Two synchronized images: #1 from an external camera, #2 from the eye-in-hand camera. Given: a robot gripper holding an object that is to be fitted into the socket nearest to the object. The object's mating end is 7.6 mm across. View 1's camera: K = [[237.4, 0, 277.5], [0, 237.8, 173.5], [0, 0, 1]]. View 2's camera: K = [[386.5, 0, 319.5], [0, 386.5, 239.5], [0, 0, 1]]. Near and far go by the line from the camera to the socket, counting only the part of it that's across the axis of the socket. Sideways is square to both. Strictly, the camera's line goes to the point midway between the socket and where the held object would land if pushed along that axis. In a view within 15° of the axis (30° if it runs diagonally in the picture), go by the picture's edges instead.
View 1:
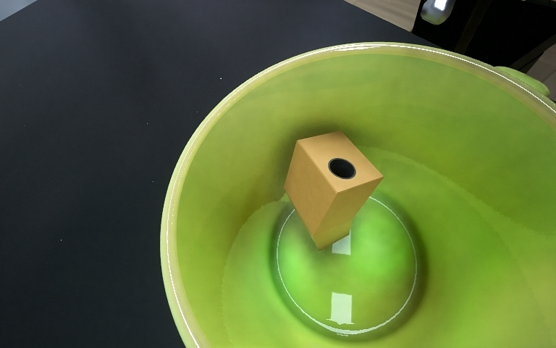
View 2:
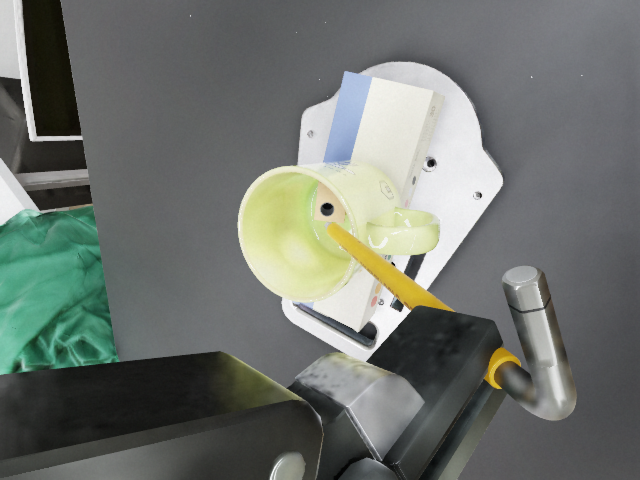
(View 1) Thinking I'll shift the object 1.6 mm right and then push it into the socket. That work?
Not yet. That move goes the wrong way. Swing the object's back end 7° left and 14° closer to the camera, pivoting on its leading end. Move the object 1.6 mm left. Then push it straight in.
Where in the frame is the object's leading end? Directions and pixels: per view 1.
(428, 21)
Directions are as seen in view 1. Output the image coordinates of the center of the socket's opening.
(342, 168)
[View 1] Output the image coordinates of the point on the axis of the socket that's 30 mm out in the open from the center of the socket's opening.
(386, 84)
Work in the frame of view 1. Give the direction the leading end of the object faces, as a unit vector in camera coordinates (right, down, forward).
[-0.37, 0.71, 0.60]
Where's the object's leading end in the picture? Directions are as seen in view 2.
(328, 225)
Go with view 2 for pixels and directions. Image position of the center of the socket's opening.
(327, 209)
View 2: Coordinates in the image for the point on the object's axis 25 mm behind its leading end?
(341, 236)
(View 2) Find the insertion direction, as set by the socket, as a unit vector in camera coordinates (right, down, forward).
[0.03, -0.25, 0.97]
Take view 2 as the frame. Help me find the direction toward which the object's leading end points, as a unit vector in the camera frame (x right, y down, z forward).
[-0.23, -0.24, 0.94]
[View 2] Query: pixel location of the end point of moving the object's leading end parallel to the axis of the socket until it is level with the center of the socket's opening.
(328, 211)
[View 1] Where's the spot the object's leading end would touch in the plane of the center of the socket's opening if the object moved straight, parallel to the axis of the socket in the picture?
(346, 169)
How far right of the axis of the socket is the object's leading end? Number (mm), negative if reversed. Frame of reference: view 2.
1.2
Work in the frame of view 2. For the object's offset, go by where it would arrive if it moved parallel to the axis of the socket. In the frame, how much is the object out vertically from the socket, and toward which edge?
1.2 mm, toward the bottom edge
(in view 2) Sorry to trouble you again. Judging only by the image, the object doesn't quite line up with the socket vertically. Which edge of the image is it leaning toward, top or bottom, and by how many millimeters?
Bottom, 1.2 mm
